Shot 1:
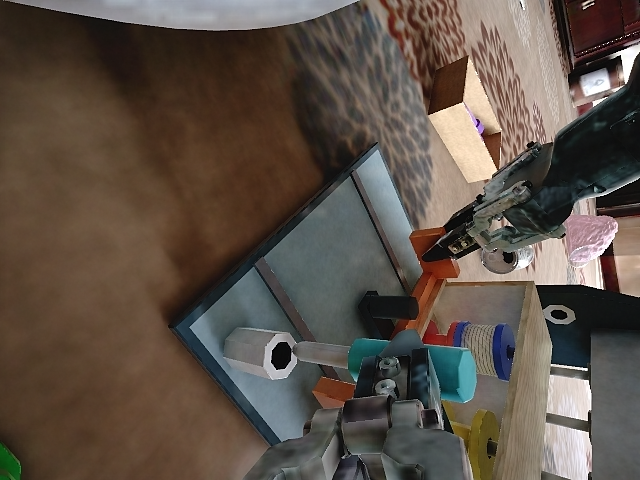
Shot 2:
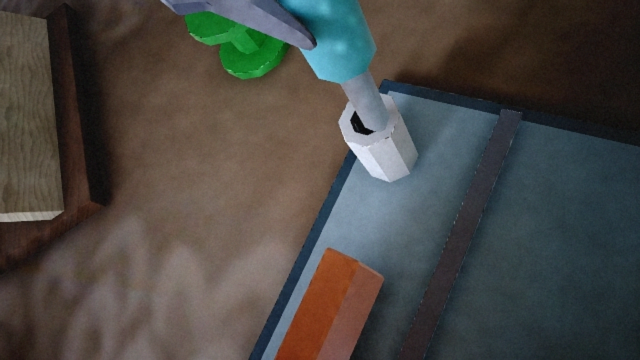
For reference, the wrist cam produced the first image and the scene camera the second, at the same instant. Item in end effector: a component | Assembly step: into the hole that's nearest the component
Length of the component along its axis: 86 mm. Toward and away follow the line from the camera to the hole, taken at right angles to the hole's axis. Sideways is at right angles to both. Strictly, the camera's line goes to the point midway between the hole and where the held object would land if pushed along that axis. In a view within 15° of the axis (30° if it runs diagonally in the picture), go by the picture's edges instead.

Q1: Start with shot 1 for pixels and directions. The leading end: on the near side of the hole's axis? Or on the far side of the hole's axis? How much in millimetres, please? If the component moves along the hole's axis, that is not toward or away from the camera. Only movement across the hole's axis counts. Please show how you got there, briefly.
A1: Shot 1: leading end at [295, 349], hole at [281, 355]
Shot 2: leading end at [379, 125], hole at [368, 118]
Let g be the gap along the axis, d the offset away from shot 1's camera, and s the offset downward in shot 1
s ≈ -4.0 mm
In shot 1 it looks 6.3 mm out along the axis: 0.66 g + 0.75 d + 0.01 s = 6.3
In shot 2 it looks -4.4 mm out along the axis: 0.55 g - 0.8 d + 0.24 s = -4.4
Solving: g = 2.6 mm, d = 6.1 mm
Answer: 6.1 mm to the far side
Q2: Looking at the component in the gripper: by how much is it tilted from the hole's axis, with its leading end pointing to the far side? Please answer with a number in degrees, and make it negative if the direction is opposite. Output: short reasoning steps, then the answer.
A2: If it were straight, the component would be seen about 43° from end-on
It's seen about 44° from end-on
Its rear end leans 44 - 43 = 1° to the far side, so its leading end points to the near side
Answer: -1
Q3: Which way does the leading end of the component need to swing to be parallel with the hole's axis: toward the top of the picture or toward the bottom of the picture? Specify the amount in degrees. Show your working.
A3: Leading end at [295, 349]
50 mm back along its center line: [378, 361]
If it were straight, that would be at [378, 364]
The difference has a component of 2.4 px toward the top of the picture
At about 2.57 px/mm, that's 2.4 / 2.57 = 0.9 mm
Its rear end leans asin(0.9 / 50) = 1° that way, so its leading end points toward the bottom of the picture
Answer: 1° up
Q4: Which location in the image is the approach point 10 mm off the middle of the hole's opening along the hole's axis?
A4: [295, 358]
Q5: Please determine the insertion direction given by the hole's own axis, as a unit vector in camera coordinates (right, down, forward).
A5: [-0.73, 0.10, 0.68]
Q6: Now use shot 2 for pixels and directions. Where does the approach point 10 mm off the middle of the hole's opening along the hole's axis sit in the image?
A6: [360, 104]
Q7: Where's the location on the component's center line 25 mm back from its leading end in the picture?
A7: [360, 87]
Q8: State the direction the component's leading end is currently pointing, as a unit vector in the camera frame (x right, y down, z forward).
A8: [0.36, 0.35, 0.86]
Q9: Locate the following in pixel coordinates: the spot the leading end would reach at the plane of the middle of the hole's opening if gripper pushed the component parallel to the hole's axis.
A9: [381, 129]
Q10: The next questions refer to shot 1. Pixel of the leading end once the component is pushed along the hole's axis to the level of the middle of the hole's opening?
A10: [292, 349]
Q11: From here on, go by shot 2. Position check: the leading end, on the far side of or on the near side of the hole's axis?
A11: near side
